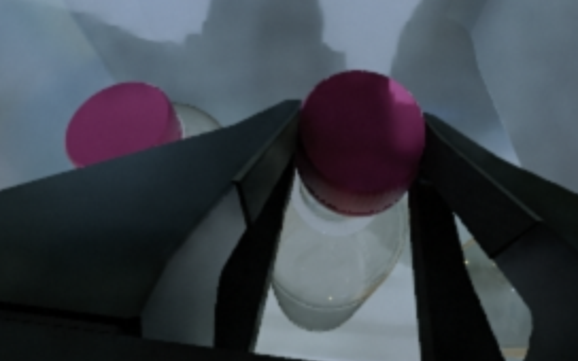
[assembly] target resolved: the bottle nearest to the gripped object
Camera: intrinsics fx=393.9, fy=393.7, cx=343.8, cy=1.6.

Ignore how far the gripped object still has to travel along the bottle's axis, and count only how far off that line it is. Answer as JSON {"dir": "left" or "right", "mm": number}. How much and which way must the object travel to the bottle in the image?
{"dir": "left", "mm": 3.3}
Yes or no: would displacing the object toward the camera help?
No
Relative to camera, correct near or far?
Far
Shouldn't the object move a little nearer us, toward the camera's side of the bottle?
No
